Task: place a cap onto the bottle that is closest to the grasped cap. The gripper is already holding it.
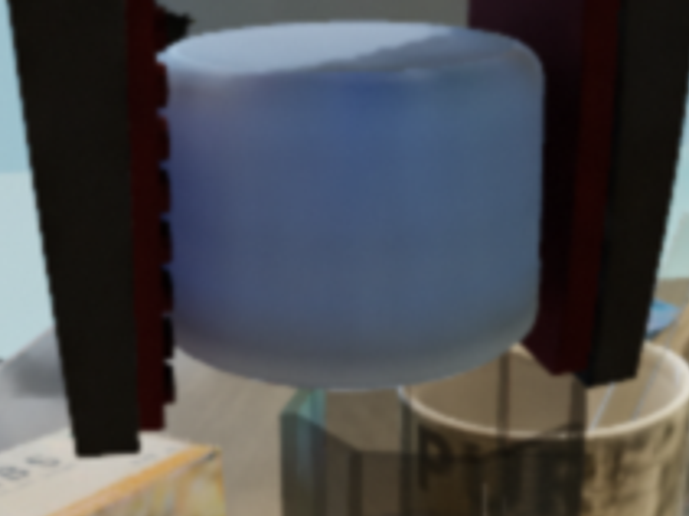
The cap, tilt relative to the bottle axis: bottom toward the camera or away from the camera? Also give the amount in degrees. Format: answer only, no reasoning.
away, 5°
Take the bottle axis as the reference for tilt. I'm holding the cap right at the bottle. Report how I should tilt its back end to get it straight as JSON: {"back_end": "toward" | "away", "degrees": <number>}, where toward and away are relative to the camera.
{"back_end": "away", "degrees": 5}
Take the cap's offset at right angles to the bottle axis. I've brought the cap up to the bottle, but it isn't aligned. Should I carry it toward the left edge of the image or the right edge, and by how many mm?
The right edge, 7.9 mm
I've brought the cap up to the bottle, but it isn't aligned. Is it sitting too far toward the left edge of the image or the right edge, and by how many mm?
The left edge, 7.9 mm
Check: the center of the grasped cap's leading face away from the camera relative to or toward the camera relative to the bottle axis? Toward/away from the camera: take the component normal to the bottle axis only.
away
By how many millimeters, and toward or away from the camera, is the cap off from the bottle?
1.5 mm away from the camera.
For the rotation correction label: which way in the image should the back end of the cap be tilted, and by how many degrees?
Left, 2°
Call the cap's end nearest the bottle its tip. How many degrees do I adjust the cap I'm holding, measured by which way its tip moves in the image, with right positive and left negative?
2°
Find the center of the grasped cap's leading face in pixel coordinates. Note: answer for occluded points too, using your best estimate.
[344, 312]
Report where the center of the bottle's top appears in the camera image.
[438, 398]
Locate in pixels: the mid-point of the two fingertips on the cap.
[338, 328]
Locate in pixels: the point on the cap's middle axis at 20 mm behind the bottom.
[345, 75]
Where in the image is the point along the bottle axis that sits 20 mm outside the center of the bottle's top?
[437, 162]
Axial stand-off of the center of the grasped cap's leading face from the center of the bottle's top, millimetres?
7.4 mm
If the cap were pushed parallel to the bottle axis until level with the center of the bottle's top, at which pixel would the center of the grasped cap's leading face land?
[345, 393]
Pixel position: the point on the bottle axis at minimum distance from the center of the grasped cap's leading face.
[439, 314]
